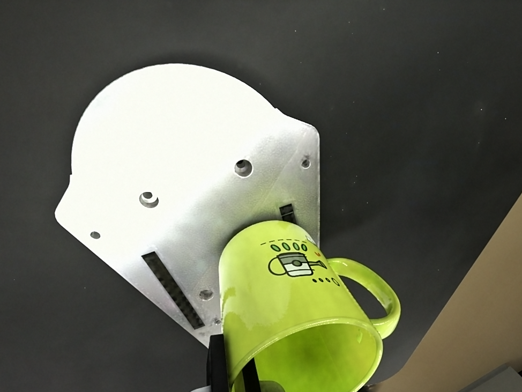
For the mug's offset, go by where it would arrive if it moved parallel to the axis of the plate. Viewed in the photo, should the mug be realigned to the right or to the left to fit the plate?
Left
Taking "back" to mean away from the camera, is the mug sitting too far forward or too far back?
too far back
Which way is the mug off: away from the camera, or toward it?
away
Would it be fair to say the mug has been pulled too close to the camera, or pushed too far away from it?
pushed
